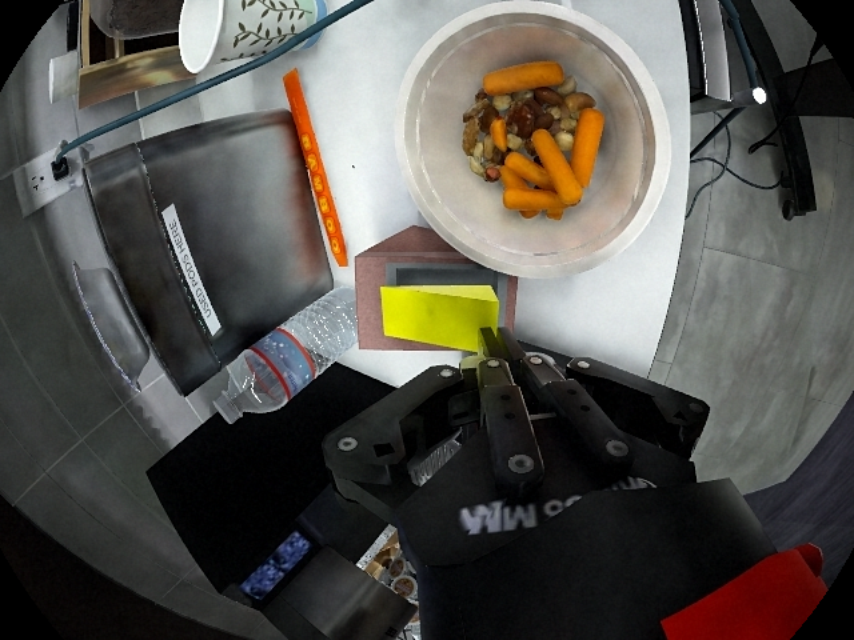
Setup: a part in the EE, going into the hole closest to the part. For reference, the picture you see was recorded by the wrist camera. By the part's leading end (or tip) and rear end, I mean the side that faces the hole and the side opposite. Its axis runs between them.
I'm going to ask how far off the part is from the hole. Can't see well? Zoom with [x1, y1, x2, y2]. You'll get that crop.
[300, 210, 510, 420]
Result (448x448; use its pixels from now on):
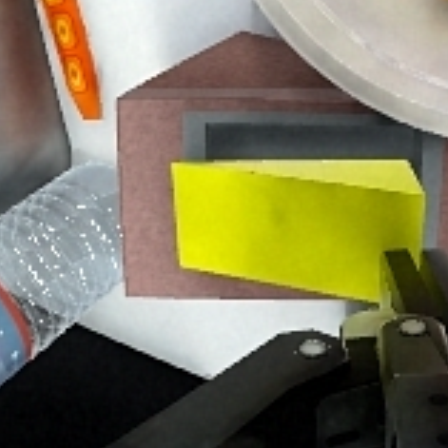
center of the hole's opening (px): (314, 182)
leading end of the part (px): (290, 213)
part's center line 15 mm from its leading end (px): (292, 236)
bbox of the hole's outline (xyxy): [204, 123, 424, 239]
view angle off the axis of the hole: 15 degrees
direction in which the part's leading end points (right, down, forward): [0.00, -0.40, 0.92]
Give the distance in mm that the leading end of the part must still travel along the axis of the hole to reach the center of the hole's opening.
Hard to tell when looking along the axis: probably 17 to 40 mm. A look from the side would settle it.
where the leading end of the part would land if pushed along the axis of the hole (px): (287, 184)
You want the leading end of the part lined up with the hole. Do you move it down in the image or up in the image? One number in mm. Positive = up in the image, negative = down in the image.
+0.6
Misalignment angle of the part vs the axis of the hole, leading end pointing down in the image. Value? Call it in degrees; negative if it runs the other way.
-5
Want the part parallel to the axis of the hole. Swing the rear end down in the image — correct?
no
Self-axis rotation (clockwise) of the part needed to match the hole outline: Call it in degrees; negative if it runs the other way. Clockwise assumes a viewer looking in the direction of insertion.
+1
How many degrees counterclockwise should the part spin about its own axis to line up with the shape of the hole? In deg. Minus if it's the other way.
-1
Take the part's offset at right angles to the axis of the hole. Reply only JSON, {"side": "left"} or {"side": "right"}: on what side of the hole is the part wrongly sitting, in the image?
{"side": "left"}
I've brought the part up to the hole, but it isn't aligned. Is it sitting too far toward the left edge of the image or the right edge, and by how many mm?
The left edge, 8.3 mm
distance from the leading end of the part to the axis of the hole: 8.3 mm
